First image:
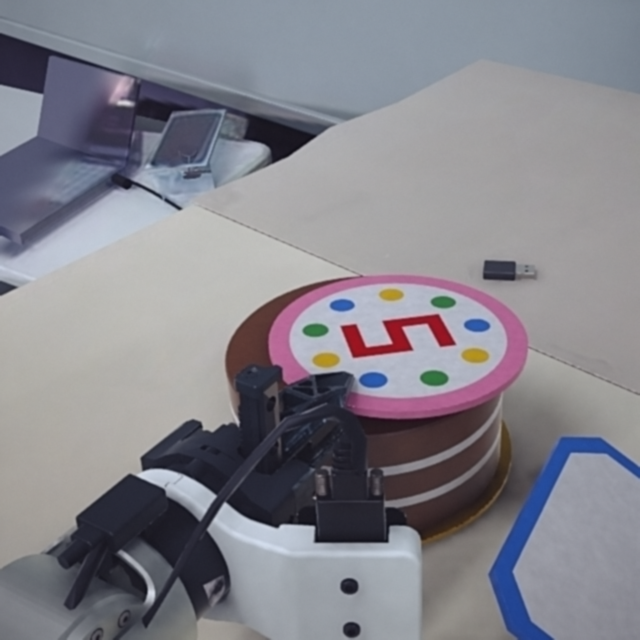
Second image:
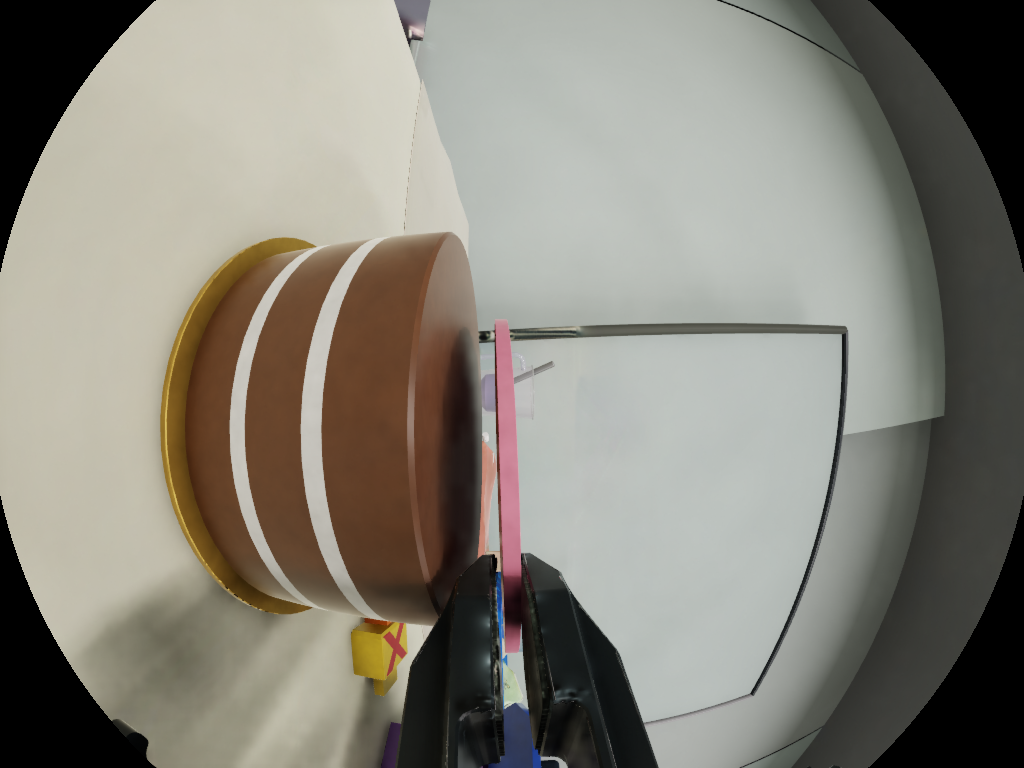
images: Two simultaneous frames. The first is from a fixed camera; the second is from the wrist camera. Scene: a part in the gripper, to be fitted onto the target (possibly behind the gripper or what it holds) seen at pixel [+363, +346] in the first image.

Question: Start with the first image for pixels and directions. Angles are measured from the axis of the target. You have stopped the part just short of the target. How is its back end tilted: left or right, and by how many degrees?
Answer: Right, 2°
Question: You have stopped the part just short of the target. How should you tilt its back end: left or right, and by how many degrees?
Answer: Left, 2°
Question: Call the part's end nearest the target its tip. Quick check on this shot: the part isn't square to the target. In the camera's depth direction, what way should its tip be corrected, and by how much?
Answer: Away from the camera, 3°
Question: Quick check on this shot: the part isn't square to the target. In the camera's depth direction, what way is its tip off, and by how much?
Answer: Toward the camera, 3°
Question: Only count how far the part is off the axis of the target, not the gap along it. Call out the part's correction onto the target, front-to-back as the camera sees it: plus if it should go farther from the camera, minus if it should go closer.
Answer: +14.3 mm
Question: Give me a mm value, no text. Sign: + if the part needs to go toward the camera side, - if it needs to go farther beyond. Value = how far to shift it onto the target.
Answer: -14.3
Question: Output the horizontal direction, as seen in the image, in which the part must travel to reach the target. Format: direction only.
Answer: left
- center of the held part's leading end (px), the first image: (397, 342)
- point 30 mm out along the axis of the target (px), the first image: (360, 296)
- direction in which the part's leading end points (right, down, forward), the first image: [0.03, 0.86, 0.51]
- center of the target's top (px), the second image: (465, 429)
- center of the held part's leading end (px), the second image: (498, 486)
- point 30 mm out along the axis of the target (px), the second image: (546, 428)
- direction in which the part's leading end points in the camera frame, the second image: [-1.00, 0.02, -0.05]
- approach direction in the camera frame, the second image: [-1.00, 0.01, 0.01]
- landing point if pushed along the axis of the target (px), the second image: (467, 486)
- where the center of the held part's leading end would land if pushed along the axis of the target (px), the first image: (397, 361)
